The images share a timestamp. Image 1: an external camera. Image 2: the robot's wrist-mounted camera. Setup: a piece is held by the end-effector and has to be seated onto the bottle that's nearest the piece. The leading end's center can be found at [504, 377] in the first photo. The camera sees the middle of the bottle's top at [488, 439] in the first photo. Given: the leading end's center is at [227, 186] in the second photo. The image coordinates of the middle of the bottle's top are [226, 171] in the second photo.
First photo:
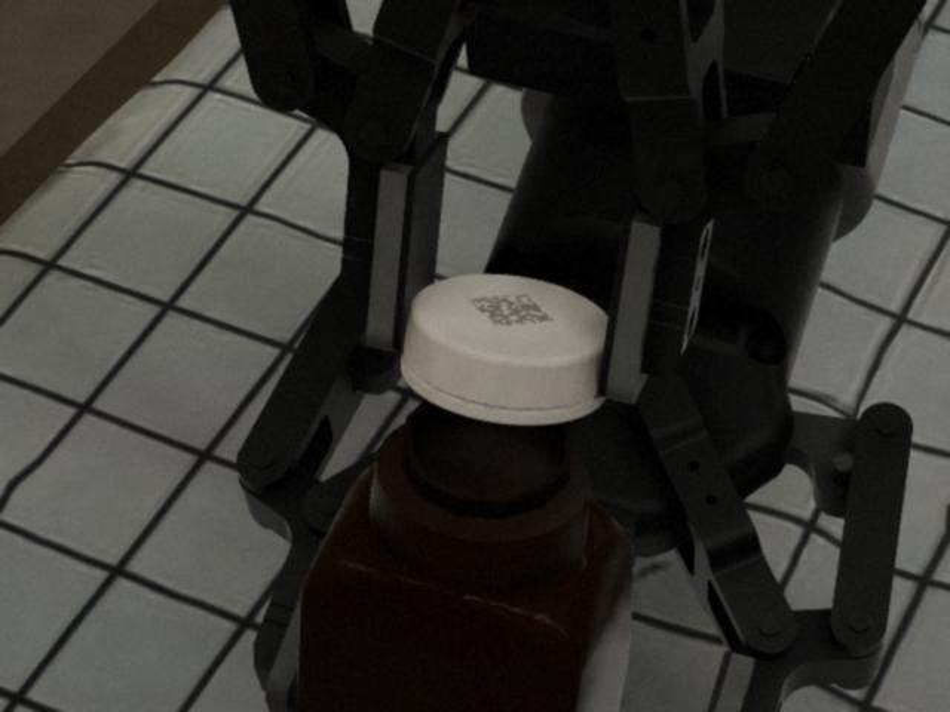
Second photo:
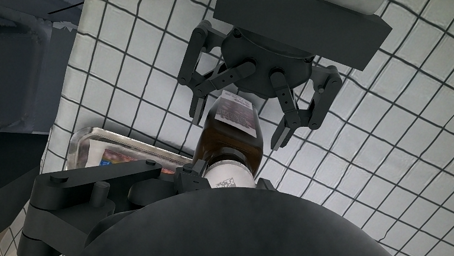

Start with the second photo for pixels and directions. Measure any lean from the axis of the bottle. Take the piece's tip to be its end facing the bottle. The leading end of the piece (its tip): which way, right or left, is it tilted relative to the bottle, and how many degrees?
Left, 3°

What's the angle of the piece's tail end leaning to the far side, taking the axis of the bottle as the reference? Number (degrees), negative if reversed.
-17

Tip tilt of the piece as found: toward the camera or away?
As found, the tip is tilted 17° away from the camera.

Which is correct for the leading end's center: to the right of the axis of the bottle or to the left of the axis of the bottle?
Right

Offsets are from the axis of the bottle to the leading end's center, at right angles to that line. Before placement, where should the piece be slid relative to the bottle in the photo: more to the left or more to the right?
It should be slid more to the left.

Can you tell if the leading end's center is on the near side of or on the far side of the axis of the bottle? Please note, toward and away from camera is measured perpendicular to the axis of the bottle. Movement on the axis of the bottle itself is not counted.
Far side

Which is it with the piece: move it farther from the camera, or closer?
Move it closer to the camera, 2 mm.
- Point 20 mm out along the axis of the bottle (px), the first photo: [493, 363]
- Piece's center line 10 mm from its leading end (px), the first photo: [510, 329]
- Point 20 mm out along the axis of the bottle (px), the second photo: [224, 185]
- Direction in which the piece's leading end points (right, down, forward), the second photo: [-0.01, -0.04, 1.00]
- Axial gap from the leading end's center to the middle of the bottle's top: 18 mm
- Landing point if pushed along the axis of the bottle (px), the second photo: [229, 174]
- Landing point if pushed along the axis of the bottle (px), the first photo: [499, 447]

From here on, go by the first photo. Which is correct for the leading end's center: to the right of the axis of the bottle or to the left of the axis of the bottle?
Right

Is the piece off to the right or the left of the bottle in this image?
The right
